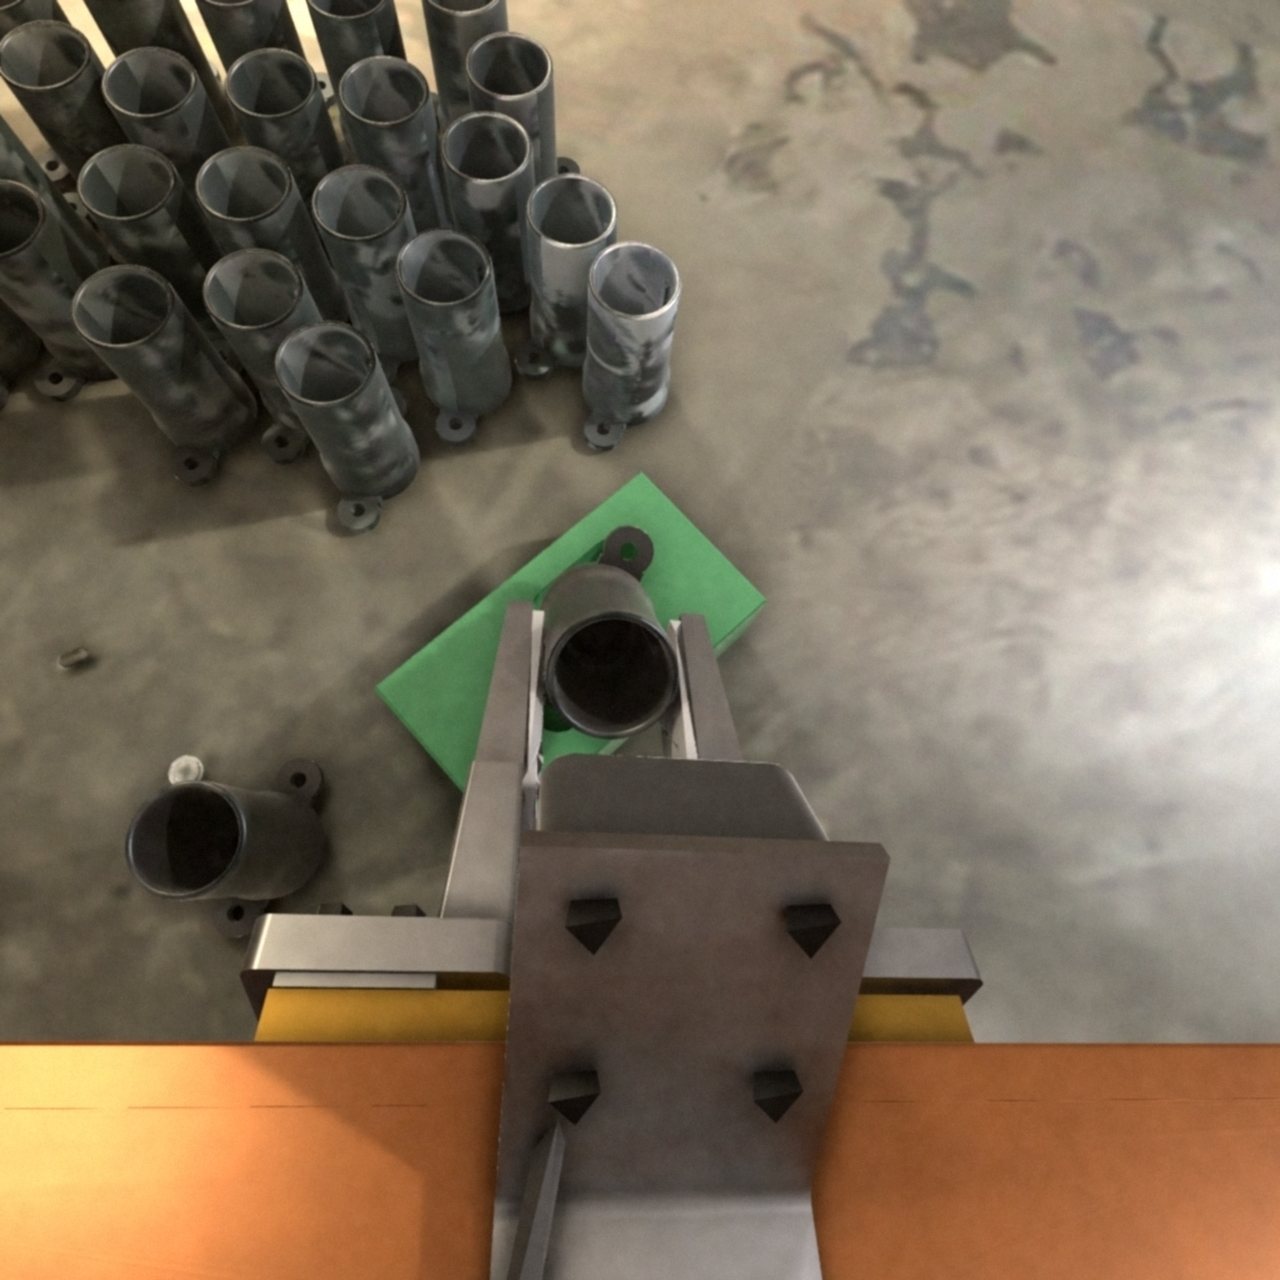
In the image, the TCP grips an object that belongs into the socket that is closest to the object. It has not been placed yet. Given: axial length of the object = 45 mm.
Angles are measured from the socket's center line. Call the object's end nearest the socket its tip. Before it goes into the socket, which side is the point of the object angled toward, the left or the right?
It's angled toward the left.
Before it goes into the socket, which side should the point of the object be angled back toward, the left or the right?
It should be angled back toward the right.
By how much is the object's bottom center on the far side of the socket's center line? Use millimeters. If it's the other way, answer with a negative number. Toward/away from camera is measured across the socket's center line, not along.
0.3
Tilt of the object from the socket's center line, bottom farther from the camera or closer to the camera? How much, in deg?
29° farther
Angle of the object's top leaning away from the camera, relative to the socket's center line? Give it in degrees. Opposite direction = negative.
-29
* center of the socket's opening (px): (587, 631)
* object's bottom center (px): (595, 617)
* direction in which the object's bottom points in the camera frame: [-0.11, -0.24, 0.96]
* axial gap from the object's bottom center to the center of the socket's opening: 9.7 mm
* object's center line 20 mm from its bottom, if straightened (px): (597, 587)
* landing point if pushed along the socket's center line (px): (594, 630)
